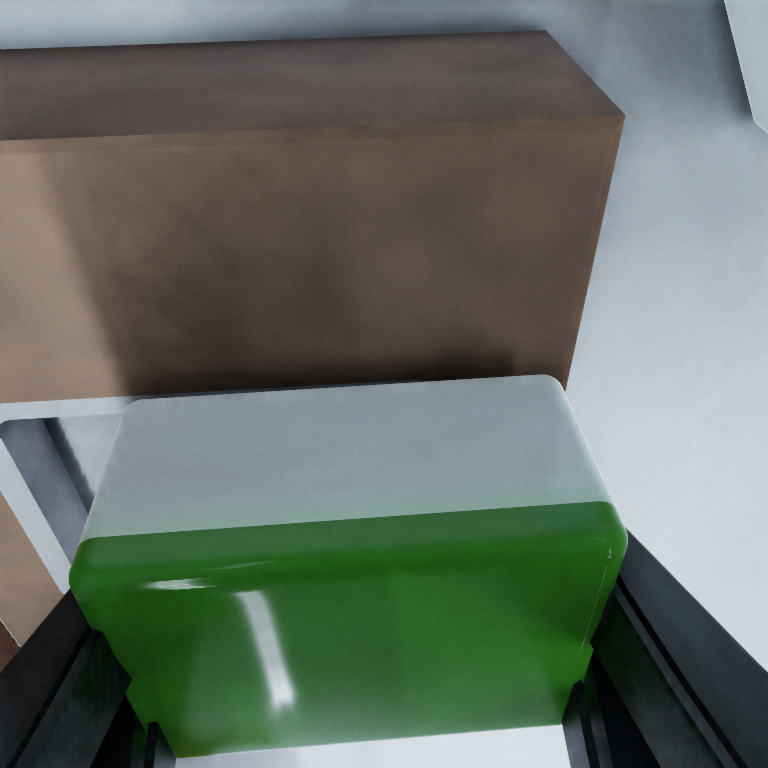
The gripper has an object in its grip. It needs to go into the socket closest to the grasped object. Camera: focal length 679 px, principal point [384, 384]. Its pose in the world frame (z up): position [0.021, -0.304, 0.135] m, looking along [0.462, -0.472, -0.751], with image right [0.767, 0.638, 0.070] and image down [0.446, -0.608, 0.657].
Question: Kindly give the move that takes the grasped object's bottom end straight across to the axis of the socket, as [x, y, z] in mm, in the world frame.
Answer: [-8.8, -18.4, 0.0]
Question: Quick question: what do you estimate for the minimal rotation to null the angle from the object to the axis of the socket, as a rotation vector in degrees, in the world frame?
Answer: [2, 1, 0]
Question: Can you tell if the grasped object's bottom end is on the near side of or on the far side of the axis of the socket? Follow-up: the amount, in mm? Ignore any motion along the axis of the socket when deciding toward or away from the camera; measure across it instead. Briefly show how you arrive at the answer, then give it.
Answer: Leading end at [352, 486], socket at [227, 504]
Gap along the axis ≈ 5.0 mm
Pushed straight in, it lands at [350, 458]
Its miss has a component of 48.5 px to the near side
Scale that way ≈ 4.55 px/mm
Offset = 48.5 / 4.55 = 10.7 mm
Answer: Near side, 10.7 mm
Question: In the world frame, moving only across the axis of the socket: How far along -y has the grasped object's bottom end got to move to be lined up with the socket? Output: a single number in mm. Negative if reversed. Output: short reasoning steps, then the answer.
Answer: Move right ≈ -17.3 mm, along [0.84, 0.54, 0.00]
Move to the far side ≈ 10.7 mm, along [0.54, -0.84, 0.00]
y: -17.3 × 0.54 + 10.7 × -0.84 = -18.3 mm
Answer: 18.3
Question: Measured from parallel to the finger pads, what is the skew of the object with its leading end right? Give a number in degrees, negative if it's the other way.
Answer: 0
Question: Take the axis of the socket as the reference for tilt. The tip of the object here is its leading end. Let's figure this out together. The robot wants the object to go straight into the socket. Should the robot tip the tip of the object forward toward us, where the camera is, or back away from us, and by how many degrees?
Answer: Forward toward us, 3 degrees.
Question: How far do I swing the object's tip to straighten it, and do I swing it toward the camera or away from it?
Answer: 3°, toward the camera
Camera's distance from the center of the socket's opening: 10.5 cm
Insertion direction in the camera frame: [-0.07, -0.66, 0.75]
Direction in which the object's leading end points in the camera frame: [-0.08, -0.62, 0.78]
